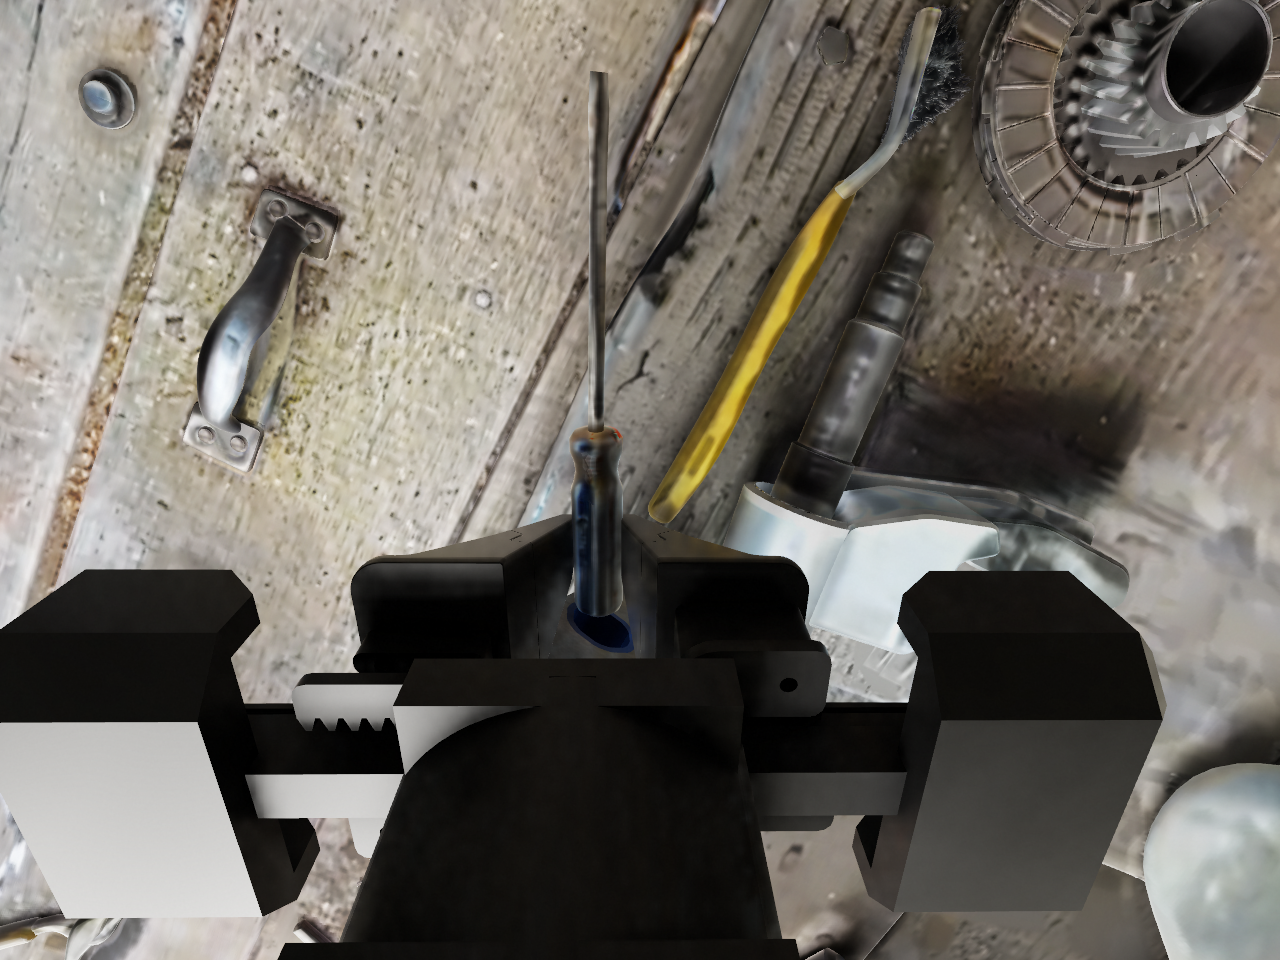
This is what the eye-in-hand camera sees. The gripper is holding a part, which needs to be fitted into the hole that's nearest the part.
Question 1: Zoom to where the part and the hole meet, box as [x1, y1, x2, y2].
[480, 460, 750, 730]
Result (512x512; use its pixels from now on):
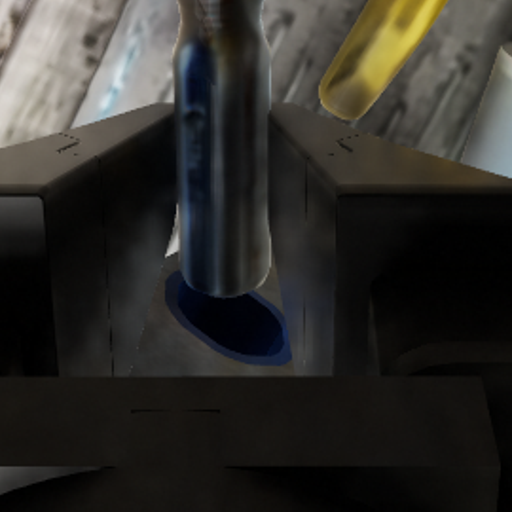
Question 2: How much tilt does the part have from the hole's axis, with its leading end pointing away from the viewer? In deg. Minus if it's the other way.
11.4
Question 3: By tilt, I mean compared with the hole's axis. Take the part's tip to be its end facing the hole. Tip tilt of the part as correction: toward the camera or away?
As correction, the tip should be tilted 11.4° toward the camera.
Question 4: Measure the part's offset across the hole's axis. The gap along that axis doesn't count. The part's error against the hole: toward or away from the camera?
Toward
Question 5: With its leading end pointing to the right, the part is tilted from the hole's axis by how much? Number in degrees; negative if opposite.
24.8
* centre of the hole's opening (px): (231,315)
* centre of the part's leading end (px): (225,283)
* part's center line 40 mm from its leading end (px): (223,51)
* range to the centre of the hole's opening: 20.9 cm
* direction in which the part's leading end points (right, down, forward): [-0.02, 0.93, 0.38]
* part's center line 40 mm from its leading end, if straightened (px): (343,71)
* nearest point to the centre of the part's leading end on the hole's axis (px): (245,290)
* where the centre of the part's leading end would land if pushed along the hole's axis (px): (211,308)
